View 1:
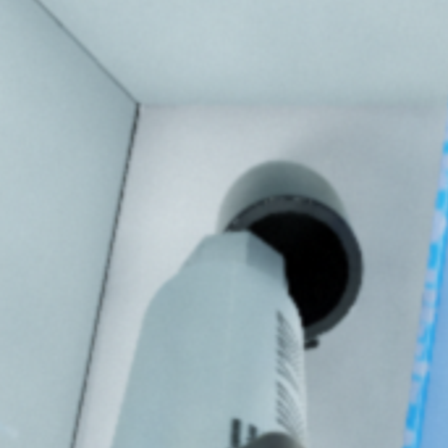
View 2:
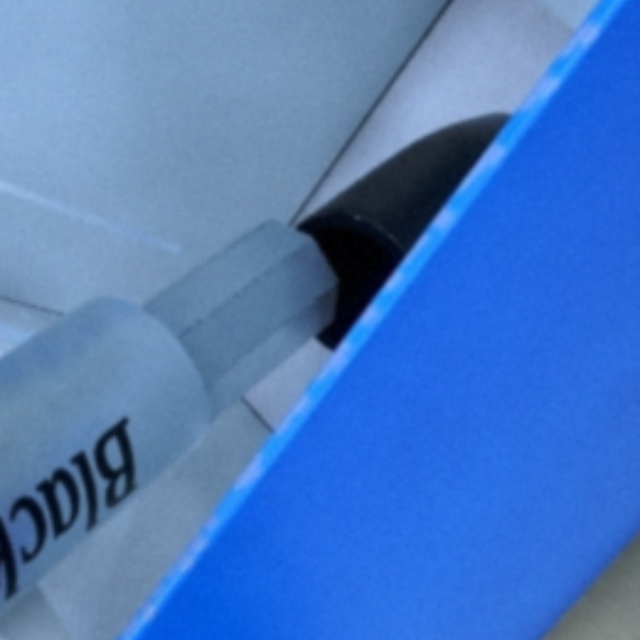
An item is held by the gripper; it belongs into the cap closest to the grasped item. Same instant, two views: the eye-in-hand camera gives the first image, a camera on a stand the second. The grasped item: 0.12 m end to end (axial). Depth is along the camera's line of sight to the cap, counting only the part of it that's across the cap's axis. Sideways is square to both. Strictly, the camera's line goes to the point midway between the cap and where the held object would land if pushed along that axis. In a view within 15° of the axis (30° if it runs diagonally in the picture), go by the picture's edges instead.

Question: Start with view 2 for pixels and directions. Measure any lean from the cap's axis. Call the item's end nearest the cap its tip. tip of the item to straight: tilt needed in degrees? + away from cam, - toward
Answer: +2.8°
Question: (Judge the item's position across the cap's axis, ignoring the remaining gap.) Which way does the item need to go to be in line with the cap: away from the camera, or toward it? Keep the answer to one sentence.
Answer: It needs to go toward the camera.
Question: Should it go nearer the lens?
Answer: Yes
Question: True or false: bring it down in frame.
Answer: True
